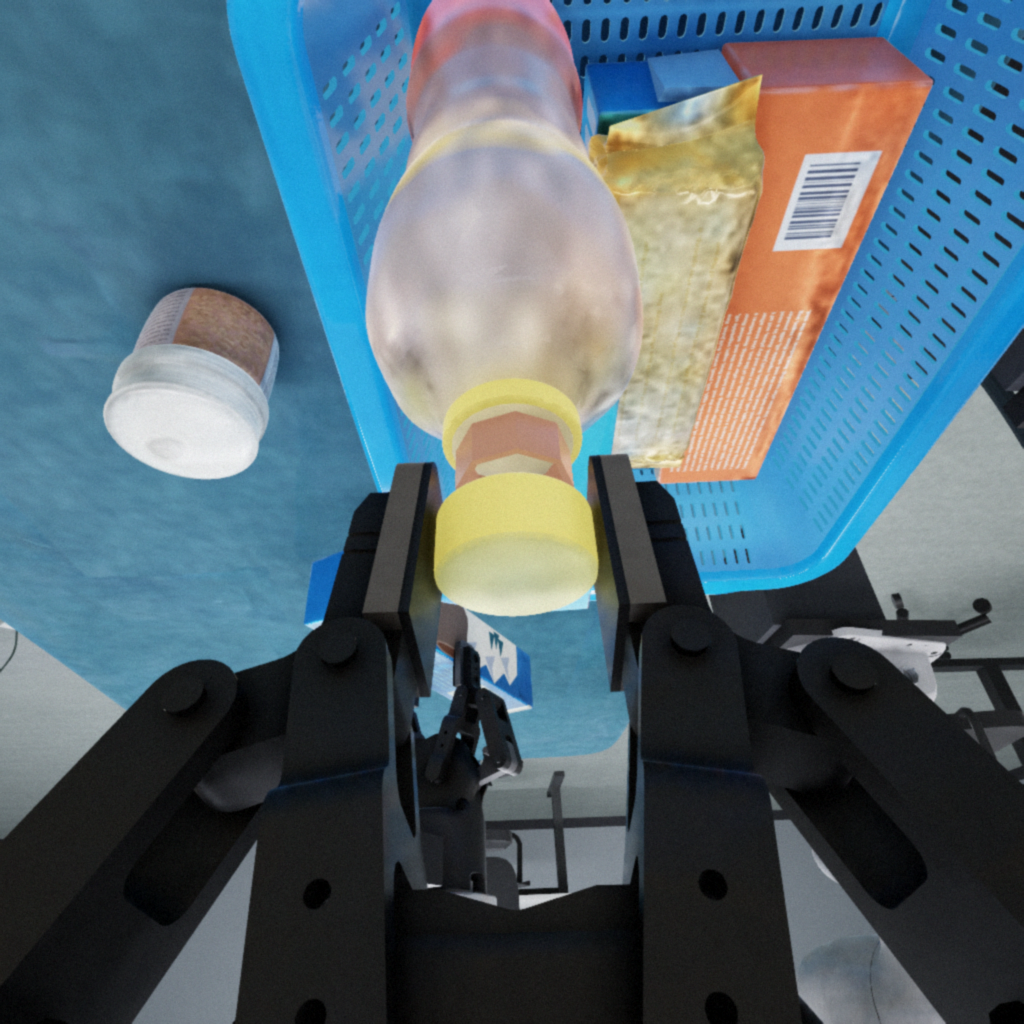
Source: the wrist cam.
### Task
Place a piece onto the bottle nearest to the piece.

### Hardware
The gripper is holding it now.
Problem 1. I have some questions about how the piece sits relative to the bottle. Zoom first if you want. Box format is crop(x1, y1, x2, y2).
crop(380, 320, 680, 620)
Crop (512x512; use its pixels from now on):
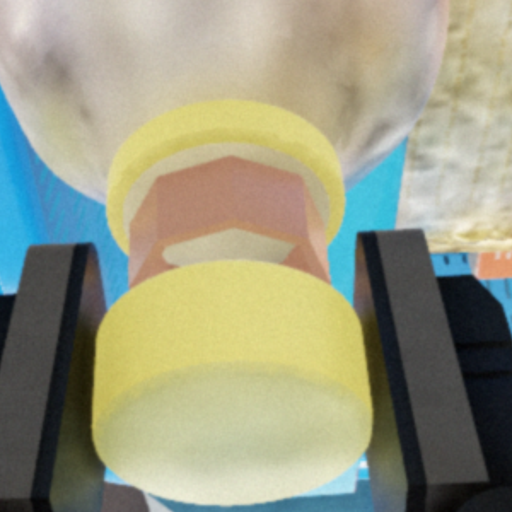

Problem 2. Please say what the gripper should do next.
Move the piece 4 mm farther from the camera. Then guide it straight on.
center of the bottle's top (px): (230, 286)
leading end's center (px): (228, 338)
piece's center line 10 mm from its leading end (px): (232, 415)
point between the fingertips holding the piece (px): (230, 338)
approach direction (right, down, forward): [-0.04, -0.81, 0.58]
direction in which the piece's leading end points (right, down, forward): [-0.04, -0.81, 0.59]
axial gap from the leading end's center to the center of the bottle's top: 10 mm
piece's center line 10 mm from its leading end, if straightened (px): (232, 415)
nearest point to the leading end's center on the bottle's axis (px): (233, 356)
